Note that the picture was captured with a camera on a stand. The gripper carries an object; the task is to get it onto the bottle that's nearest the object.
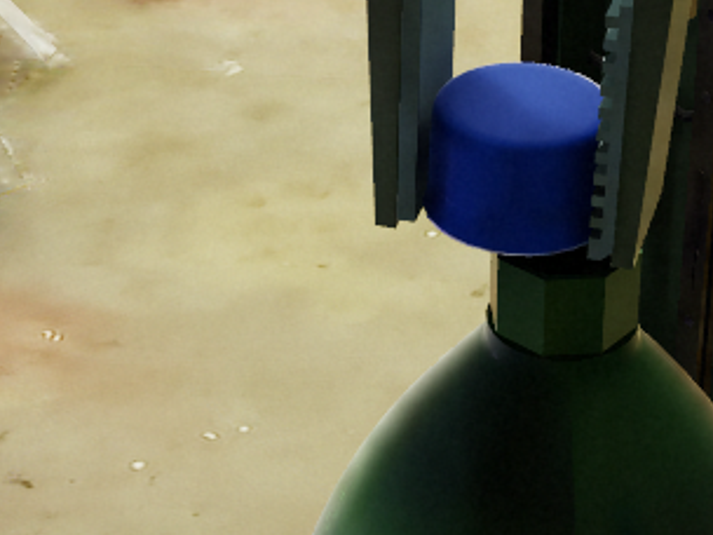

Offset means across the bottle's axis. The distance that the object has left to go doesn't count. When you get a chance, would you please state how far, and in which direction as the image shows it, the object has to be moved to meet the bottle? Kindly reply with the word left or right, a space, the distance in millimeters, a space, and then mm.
right 7.9 mm
